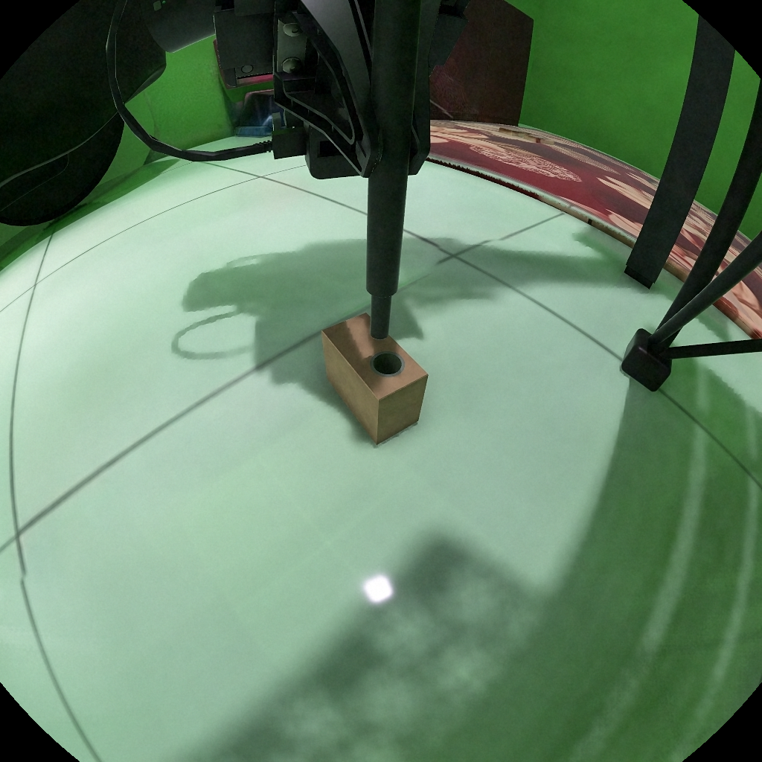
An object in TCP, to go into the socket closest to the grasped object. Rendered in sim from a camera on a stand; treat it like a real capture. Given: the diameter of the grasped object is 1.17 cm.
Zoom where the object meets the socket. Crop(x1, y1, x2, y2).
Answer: crop(290, 220, 480, 410)
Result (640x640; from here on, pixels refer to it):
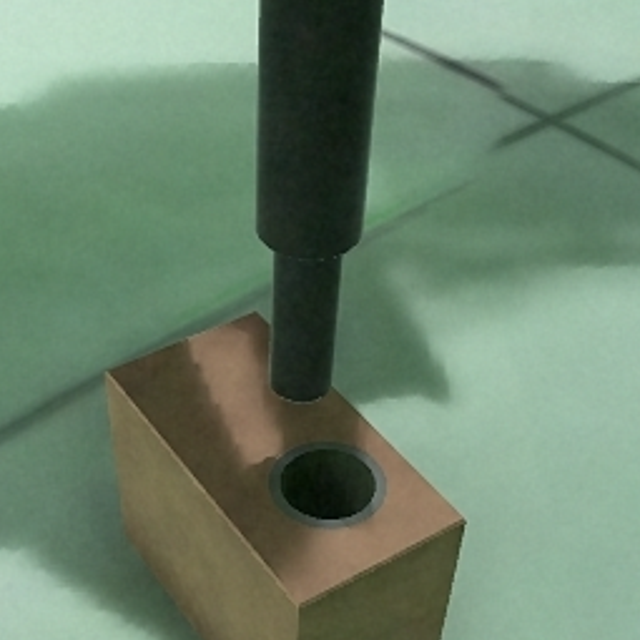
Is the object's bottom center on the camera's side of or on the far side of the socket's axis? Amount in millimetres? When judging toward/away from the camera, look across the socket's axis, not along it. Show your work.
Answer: Bottom at (300, 385), socket at (327, 483)
Gap along the axis ≈ 15.6 mm
Pushed straight in, it lands at (297, 473)
Its miss has a component of 8.7 px away from the camera
Scale that way ≈ 5.55 px/mm
Offset = 8.7 / 5.55 = 1.6 mm
=> far side, 1.6 mm
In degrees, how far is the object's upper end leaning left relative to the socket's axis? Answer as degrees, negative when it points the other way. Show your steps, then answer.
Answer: Bottom at (300, 385)
30 mm back along its center line: (312, 174)
If it were straight, that would be at (309, 174)
The difference has a component of 2.7 px right
At about 9.59 px/mm, that's 2.7 / 9.59 = 0.3 mm
Its upper end leans asin(0.3 / 30) = 1° that way, so its bottom points left
=> -1
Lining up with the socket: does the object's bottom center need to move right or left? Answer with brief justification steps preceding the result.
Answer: Bottom at (300, 385), socket at (327, 483)
Gap along the axis ≈ 15.6 mm
Pushed straight in, it lands at (297, 473)
Its miss has a component of 31.2 px left
Scale that way ≈ 7.62 px/mm
Offset = 31.2 / 7.62 = 4.1 mm
=> right
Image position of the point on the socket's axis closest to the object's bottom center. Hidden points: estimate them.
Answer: (334, 395)
